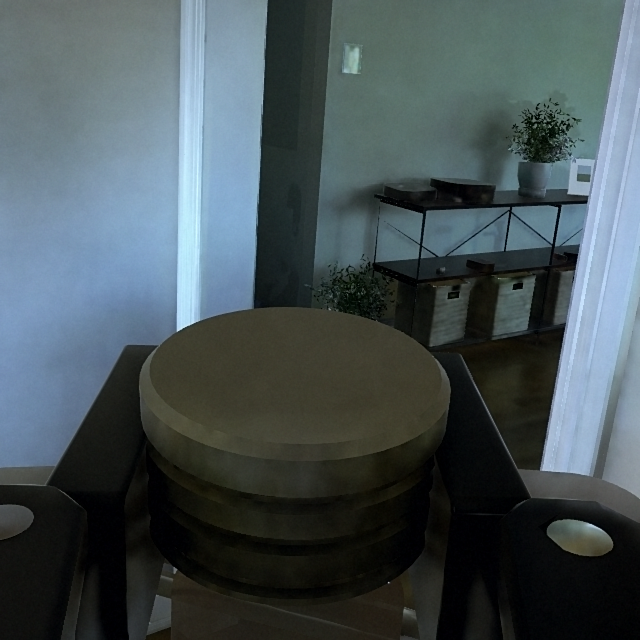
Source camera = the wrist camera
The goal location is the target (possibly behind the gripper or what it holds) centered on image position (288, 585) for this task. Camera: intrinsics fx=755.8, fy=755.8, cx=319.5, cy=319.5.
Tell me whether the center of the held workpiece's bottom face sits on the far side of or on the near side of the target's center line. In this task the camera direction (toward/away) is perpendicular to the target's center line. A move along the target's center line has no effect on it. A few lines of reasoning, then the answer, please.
Leading end at x=290, y=501, target at x=288, y=585
Gap along the axis ≈ 8.0 mm
Pushed straight on, it lands at x=286, y=563
Its miss has a component of 21.4 px to the far side
Scale that way ≈ 5.67 px/mm
Offset = 21.4 / 5.67 = 3.8 mm
So: Far side
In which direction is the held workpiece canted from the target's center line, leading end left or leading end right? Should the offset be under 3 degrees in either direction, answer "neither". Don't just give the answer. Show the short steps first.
Leading end at x=290, y=501
10 mm back along its center line: x=294, y=422
If it were straight, that would be at x=296, y=417
The difference has a component of 1.8 px left
At about 9.55 px/mm, that's 1.8 / 9.55 = 0.2 mm
Its top leans asin(0.2 / 10) = 1° that way, so its leading end points right
So: neither
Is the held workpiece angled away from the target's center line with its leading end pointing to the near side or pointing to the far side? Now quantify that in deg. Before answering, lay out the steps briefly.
Leading end at x=290, y=501
10 mm back along its center line: x=294, y=422
If it were straight, that would be at x=296, y=417
The difference has a component of 4.6 px to the near side
At about 4.11 px/mm, that's 4.6 / 4.11 = 1.1 mm
Its top leans asin(1.1 / 10) = 6° that way, so its leading end points to the far side
So: 6 degrees to the far side
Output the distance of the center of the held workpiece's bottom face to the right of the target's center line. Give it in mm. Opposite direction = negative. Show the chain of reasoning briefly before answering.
Leading end at x=290, y=501, target at x=288, y=585
Gap along the axis ≈ 8.0 mm
Pushed straight on, it lands at x=286, y=563
Its miss has a component of 3.7 px left
Scale that way ≈ 9.08 px/mm
Offset = 3.7 / 9.08 = 0.4 mm
So: -0.4
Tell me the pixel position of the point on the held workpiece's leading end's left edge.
x=149, y=494
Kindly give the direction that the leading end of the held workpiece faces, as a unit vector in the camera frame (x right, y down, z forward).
[-0.05, 0.91, 0.41]
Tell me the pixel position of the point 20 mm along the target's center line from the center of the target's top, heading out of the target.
x=300, y=416
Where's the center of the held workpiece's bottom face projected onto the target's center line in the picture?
x=293, y=520
